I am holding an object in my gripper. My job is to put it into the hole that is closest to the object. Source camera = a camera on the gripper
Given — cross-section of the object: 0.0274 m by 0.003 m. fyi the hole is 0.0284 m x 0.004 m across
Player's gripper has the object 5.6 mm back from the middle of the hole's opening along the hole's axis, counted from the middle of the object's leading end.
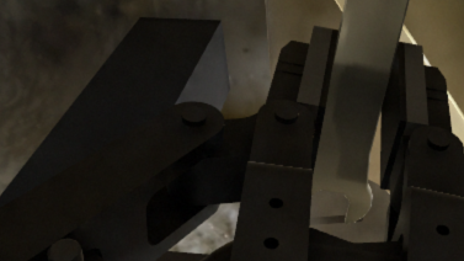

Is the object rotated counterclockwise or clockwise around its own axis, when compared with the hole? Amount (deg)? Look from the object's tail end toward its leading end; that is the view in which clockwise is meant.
1 degree clockwise
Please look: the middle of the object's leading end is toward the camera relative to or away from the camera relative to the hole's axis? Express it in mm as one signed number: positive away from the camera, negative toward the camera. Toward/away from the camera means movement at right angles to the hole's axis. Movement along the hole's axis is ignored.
-5.3
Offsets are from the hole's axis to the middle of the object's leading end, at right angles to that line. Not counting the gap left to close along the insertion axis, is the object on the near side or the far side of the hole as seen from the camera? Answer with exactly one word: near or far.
near
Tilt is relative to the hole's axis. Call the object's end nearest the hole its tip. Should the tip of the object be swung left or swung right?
It should be swung right.
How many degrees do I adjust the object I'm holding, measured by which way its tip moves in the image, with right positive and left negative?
16°
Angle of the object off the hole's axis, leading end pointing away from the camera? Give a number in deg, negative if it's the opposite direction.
11
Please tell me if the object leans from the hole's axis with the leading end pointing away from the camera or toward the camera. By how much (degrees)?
11 degrees away
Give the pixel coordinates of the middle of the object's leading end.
(326, 218)
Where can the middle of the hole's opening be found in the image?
(323, 220)
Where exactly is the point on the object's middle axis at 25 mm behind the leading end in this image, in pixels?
(337, 168)
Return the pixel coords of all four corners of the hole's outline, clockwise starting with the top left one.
(285, 219), (363, 213), (362, 221), (284, 226)
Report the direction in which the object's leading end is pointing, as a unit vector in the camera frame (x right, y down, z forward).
[-0.18, 0.68, 0.71]
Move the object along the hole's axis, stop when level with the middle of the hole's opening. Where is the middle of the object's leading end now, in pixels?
(328, 229)
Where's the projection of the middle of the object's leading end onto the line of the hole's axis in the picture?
(321, 208)
